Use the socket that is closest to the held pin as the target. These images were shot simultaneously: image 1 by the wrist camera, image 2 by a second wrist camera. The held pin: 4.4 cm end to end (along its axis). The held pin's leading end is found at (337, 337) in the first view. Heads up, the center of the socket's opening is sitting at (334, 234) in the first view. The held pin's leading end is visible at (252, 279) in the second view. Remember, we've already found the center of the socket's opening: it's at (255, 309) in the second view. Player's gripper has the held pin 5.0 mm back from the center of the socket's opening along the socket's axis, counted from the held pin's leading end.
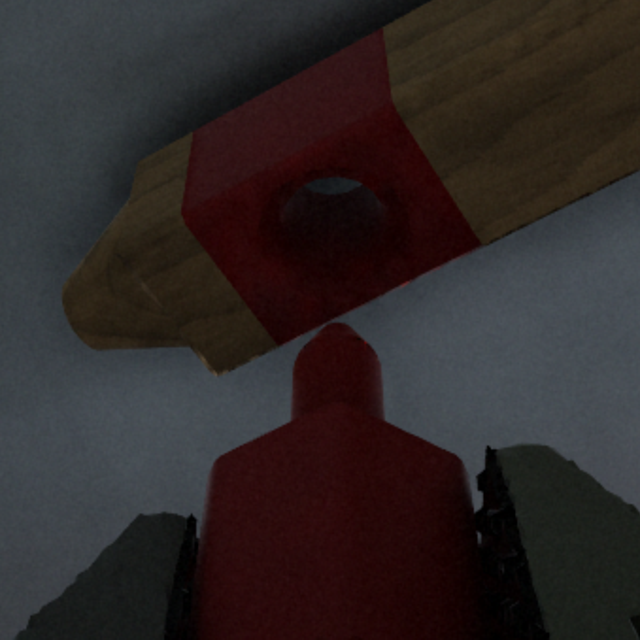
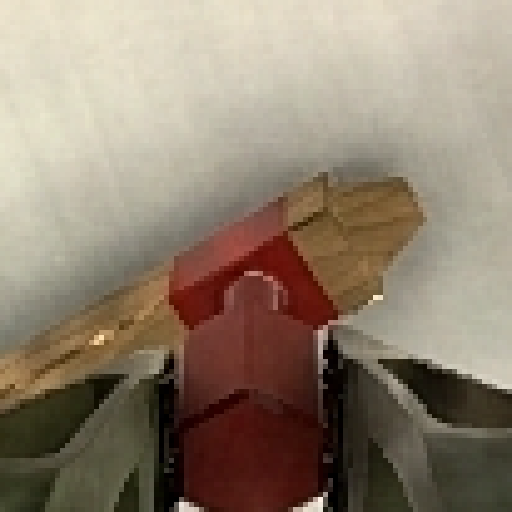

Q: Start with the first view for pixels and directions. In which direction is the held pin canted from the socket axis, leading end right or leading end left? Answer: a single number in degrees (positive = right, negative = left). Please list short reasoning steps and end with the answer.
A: Leading end at (337, 337)
30 mm back along its center line: (338, 596)
If it were straight, that would be at (347, 623)
The difference has a component of 7.5 px left
At about 16.07 px/mm, that's 7.5 / 16.07 = 0.5 mm
Its rear end leans asin(0.5 / 30) = 1° that way, so its leading end points right
So: 1
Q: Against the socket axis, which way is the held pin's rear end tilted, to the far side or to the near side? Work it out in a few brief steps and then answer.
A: If it were straight, the held pin would be seen about 36° from end-on
It's seen about 32° from end-on
Its rear end leans 36 - 32 = 4° to the near side, so its leading end points to the far side
So: near side
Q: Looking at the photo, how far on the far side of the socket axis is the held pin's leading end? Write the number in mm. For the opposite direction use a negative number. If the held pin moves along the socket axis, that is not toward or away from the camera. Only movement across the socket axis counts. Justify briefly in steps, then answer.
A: The first view: leading end at (337, 337), socket at (334, 234)
The second view: leading end at (252, 279), socket at (255, 309)
Let g be the gap along the axis, d the offset away from the first view's camera, and s the offset to the right in the first view
s ≈ -0.1 mm
In the first view it looks 8.5 mm out along the axis: 0.53 g + 0.85 d = 8.5
In the second view it looks -4.1 mm out along the axis: 0.42 g - 0.9 d + 0.1 s = -4.1
Solving: g = 5.0 mm, d = 6.9 mm
So: 6.9
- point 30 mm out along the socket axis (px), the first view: (343, 485)
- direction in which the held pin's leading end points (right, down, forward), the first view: [0.02, -0.43, 0.90]
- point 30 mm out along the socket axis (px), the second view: (249, 411)
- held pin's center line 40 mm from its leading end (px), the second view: (250, 445)
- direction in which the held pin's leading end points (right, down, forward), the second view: [-0.02, -0.32, 0.95]
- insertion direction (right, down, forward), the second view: [0.00, -0.25, 0.97]
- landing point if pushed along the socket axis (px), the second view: (253, 265)
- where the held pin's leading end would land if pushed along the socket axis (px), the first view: (335, 302)
